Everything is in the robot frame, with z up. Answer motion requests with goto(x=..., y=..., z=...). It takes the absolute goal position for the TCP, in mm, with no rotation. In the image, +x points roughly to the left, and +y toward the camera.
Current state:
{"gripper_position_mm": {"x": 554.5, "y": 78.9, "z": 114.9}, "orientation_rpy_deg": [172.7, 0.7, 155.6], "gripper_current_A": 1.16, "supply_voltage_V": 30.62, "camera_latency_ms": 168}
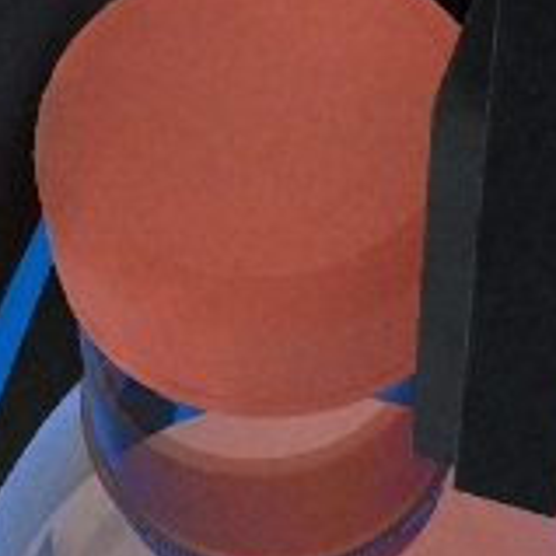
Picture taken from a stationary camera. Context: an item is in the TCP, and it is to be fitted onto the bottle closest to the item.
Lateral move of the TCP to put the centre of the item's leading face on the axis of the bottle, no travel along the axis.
goto(x=556.0, y=82.4, z=114.9)
